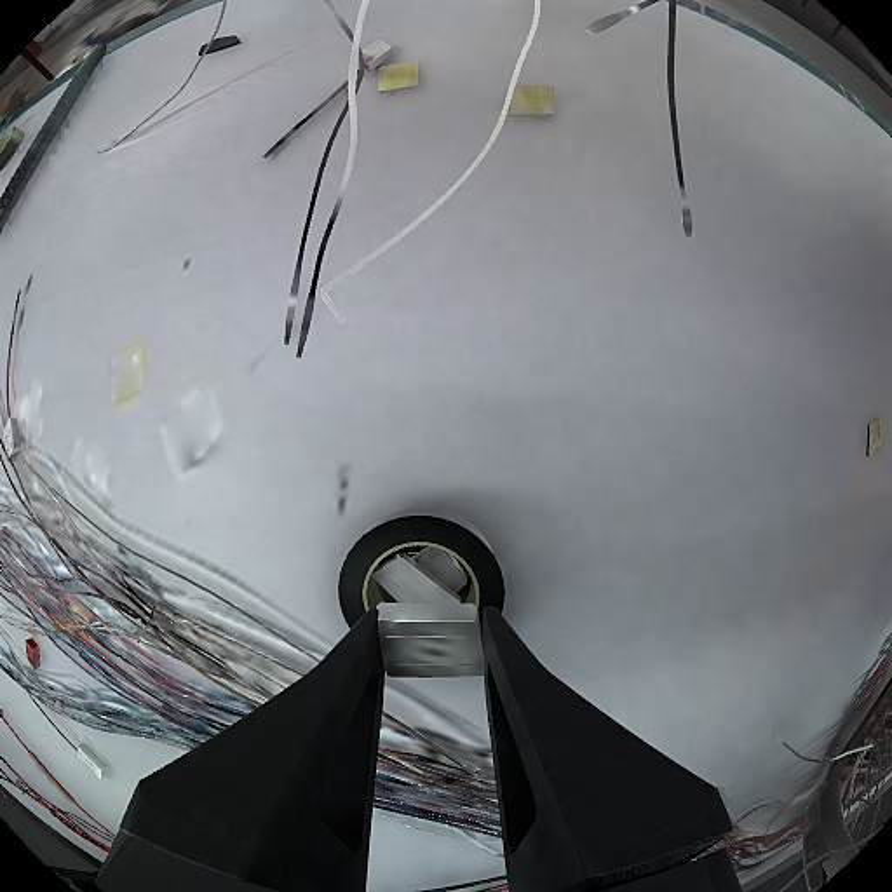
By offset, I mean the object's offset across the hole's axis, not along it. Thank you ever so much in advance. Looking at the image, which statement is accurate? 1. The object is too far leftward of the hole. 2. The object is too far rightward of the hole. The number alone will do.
2
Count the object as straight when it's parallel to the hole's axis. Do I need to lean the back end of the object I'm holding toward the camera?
Yes.
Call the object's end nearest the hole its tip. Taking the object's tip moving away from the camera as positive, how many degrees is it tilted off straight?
-12.7°
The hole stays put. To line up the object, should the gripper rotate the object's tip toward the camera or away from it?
Rotate the tip 12.7° away from the camera.
